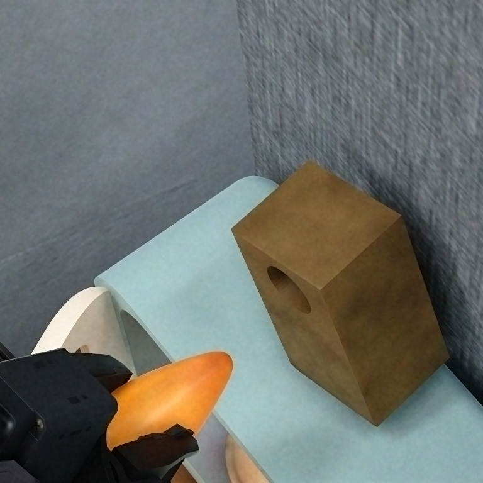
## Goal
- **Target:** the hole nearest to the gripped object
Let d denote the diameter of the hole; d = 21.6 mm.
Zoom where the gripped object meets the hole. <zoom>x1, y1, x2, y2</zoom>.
<zoom>70, 180, 350, 460</zoom>
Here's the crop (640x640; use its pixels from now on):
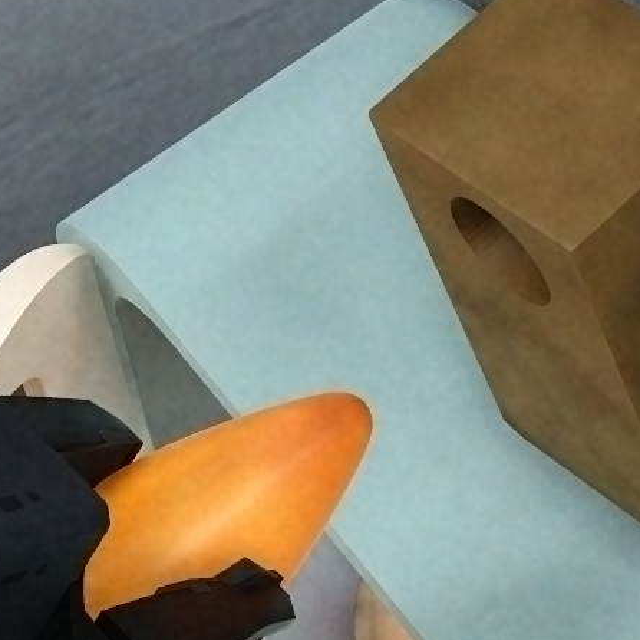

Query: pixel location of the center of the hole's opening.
[500, 251]

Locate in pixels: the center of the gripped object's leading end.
[365, 403]

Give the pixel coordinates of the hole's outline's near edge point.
[515, 237]

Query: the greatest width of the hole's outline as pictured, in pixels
143 px

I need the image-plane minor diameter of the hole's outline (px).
41 px

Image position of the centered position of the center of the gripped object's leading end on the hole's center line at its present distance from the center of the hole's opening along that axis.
[352, 385]

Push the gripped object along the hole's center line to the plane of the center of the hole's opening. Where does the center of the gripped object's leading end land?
[512, 269]

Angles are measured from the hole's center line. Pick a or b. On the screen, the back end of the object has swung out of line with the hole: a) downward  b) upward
b

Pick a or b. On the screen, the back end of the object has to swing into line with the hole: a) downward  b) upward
a

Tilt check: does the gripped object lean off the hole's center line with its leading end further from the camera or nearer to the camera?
Nearer

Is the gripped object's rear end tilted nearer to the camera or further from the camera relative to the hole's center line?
Further

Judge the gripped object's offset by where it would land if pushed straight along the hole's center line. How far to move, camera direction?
1.2 mm toward the camera.

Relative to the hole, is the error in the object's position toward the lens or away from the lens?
Away from the lens

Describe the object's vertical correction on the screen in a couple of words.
Move it up

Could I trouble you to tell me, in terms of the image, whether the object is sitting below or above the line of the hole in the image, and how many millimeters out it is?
Below, 3.2 mm
